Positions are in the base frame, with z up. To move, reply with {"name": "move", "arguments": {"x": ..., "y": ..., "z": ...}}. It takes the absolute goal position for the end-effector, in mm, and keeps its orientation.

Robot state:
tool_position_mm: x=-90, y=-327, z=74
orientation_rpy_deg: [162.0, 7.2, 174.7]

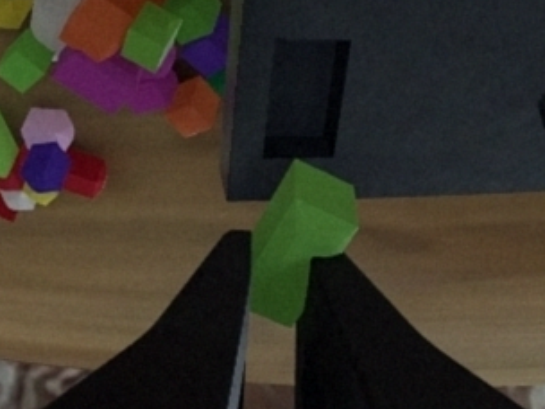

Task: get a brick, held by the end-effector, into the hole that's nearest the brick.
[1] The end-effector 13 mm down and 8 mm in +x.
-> {"name": "move", "arguments": {"x": -82, "y": -327, "z": 61}}
